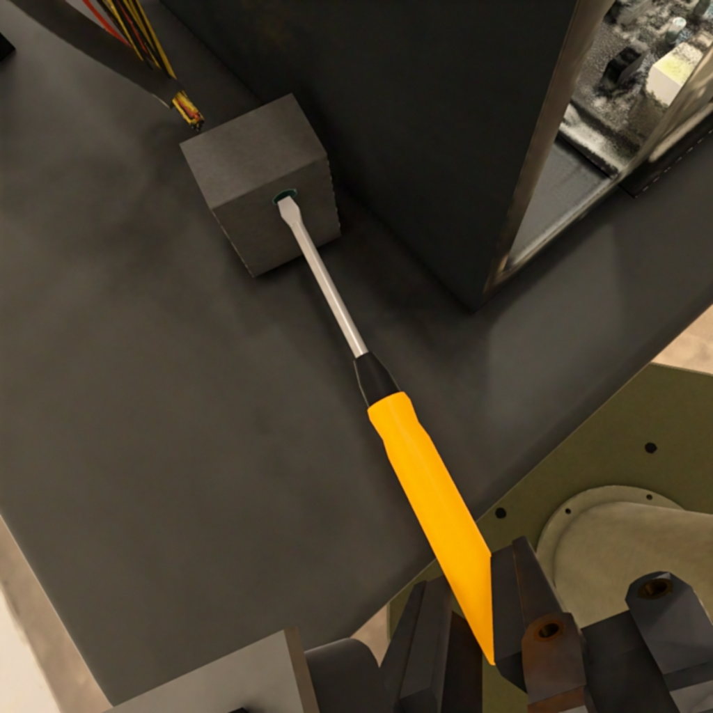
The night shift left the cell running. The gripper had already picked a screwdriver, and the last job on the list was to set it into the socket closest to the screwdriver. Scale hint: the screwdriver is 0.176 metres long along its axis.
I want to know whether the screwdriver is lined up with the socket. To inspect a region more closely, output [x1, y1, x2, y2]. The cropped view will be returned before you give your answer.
[230, 180, 330, 280]
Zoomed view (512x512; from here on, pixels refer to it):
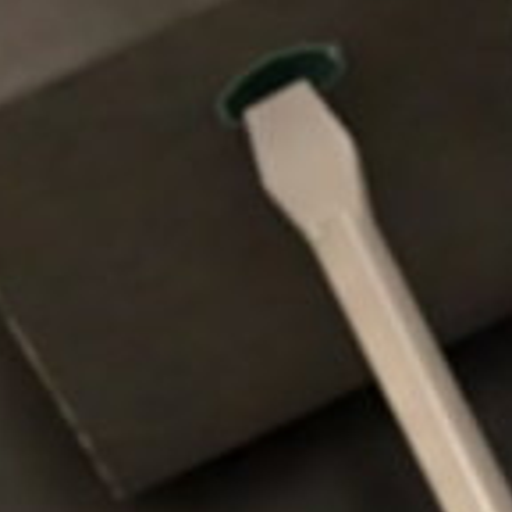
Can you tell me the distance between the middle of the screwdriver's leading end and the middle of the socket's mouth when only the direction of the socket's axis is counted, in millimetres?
2.0 mm
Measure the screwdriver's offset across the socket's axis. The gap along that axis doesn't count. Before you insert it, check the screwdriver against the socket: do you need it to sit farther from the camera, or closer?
Farther
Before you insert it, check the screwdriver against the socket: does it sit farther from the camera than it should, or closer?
Closer
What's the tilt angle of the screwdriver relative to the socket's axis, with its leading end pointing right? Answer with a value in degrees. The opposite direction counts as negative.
1
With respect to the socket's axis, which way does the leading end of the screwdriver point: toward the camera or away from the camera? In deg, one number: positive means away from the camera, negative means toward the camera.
2
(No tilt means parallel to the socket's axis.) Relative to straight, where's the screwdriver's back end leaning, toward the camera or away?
It's leaning toward the camera.
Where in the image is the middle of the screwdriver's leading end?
(276, 98)
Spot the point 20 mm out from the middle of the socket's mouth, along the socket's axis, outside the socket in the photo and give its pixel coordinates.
(387, 287)
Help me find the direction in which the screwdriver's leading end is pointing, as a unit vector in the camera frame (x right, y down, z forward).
[-0.43, -0.86, 0.29]
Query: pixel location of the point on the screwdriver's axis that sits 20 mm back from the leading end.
(378, 302)
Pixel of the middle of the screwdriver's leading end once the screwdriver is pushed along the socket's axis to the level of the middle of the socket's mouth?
(265, 79)
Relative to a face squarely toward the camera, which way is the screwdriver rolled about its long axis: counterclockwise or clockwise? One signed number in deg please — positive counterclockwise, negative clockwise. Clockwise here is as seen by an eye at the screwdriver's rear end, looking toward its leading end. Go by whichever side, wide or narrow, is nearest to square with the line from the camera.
2
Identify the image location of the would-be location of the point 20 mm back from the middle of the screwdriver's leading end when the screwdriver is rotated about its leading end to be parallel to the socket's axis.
(383, 304)
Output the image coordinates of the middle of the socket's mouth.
(281, 85)
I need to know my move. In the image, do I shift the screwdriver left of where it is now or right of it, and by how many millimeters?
Right of it, 0.9 mm
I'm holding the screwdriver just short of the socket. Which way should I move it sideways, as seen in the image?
Right.
